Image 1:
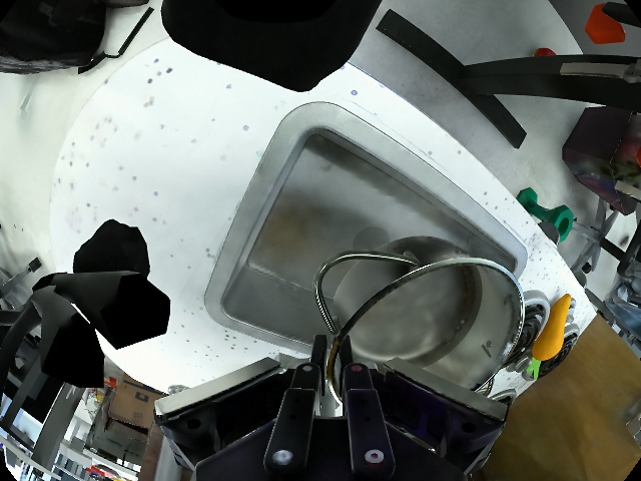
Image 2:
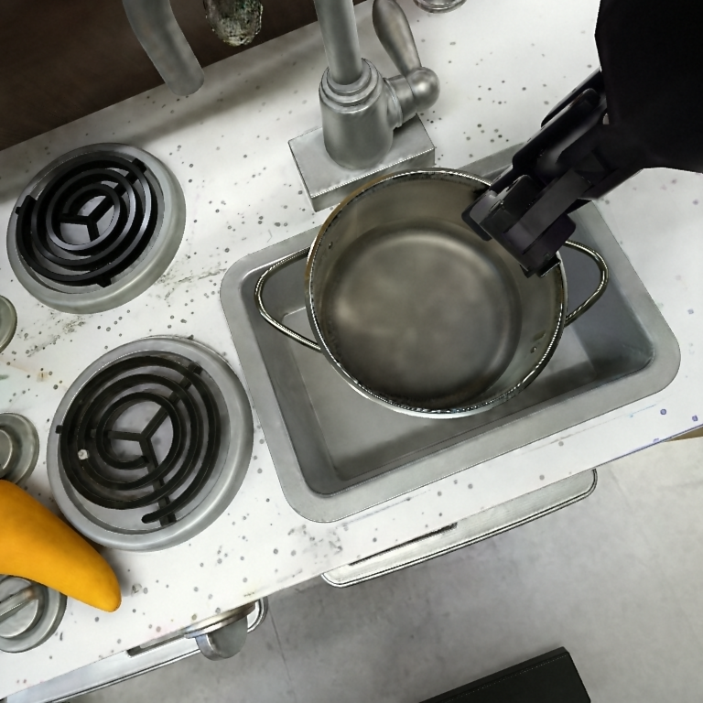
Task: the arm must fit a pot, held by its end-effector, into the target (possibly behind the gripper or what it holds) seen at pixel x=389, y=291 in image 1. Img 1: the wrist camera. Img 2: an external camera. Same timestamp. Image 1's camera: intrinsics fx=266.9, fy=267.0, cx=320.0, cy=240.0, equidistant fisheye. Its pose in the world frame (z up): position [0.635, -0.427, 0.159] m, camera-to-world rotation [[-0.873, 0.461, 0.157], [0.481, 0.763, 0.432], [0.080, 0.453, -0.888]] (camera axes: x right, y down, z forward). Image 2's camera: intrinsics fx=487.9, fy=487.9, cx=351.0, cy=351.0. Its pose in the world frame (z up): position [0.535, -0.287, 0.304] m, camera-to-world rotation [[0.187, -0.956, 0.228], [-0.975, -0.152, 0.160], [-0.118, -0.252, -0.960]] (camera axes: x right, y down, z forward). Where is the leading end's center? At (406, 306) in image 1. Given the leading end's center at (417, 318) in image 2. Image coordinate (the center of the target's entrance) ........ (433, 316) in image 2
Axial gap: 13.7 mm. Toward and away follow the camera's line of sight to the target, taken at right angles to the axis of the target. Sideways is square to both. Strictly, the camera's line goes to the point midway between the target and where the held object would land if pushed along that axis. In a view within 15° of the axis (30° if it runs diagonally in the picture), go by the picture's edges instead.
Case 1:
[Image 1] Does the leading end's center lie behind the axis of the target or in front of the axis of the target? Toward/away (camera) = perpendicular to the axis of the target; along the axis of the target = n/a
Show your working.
Image 1: leading end at (406, 306), target at (389, 291)
Image 2: leading end at (417, 318), target at (433, 316)
Let g be the gap along the axis, d the offset away from image 1's camera, and s the offset to the right in image 1
s ≈ 7.2 mm
In image 1 it looks 15.8 mm out along the axis: 0.68 g + 0.74 d - 0.02 s = 15.8
In image 2 it looks -9.3 mm across the axis (right is positive): -1.0 d - 0.02 s = -9.3
Solving: g = 13.5 mm, d = 9.2 mm
Answer: behind
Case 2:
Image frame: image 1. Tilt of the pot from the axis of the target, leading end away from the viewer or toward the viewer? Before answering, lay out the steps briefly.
Leading end at (406, 306)
50 mm back along its center line: (431, 348)
If it were straight, that would be at (430, 356)
The difference has a component of 5.8 px toward the viewer
At about 0.81 px/mm, that's 5.8 / 0.81 = 7.2 mm
Its tail end leans asin(7.2 / 50) = 8° that way, so its leading end points away from the viewer
Answer: away
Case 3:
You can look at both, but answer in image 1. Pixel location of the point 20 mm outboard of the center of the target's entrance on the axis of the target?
(396, 308)
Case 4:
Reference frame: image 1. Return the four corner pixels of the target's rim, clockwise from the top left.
(309, 118), (520, 263), (420, 372), (216, 312)
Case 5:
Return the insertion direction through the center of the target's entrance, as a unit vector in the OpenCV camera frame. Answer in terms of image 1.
[-0.08, -0.45, 0.89]
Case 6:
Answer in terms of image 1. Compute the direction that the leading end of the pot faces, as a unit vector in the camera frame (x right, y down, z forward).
[-0.04, -0.32, 0.95]
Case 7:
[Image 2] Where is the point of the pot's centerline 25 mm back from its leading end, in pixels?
(423, 306)
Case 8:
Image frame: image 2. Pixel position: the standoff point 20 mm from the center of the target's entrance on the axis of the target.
(434, 305)
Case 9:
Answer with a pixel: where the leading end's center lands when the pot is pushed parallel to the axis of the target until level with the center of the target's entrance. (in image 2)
(417, 324)
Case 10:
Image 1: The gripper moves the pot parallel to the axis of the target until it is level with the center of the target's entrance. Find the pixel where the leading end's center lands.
(400, 295)
